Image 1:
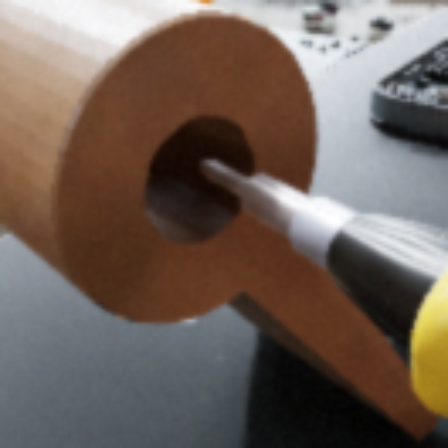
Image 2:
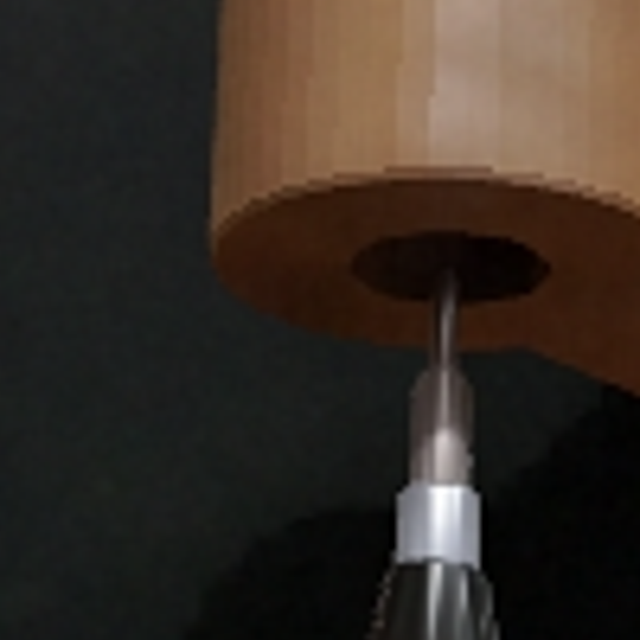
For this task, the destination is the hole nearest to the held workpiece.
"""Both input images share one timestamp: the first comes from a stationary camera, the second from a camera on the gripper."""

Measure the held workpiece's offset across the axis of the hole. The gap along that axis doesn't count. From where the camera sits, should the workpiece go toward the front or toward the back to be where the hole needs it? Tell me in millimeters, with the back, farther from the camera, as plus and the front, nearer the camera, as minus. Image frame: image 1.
+1.4 mm
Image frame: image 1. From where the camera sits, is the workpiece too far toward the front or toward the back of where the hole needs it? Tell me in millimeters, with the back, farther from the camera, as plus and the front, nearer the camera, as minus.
-1.4 mm
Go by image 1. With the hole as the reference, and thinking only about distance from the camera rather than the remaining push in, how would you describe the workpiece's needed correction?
Further from the camera
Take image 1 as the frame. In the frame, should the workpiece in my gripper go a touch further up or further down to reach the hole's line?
down
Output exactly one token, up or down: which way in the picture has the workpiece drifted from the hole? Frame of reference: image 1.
up
